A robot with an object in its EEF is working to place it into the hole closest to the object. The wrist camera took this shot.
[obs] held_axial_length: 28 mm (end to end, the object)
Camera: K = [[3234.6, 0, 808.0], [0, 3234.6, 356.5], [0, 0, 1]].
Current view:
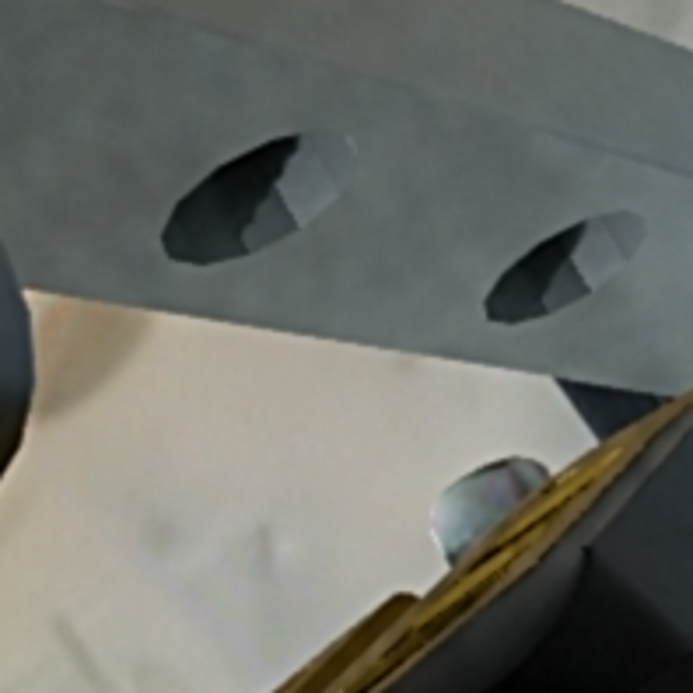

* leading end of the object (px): (481, 486)
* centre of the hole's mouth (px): (260, 198)
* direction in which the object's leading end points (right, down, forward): [-0.48, -0.82, 0.33]
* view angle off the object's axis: 70°
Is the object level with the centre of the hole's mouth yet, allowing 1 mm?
no
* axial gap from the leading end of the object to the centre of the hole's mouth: 25.0 mm
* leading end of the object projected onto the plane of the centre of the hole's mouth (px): (299, 172)
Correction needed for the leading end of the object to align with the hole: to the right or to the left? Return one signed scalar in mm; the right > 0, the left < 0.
-3.0
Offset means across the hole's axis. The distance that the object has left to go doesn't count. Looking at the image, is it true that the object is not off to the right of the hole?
No
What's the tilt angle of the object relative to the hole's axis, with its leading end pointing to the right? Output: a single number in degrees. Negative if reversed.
+2
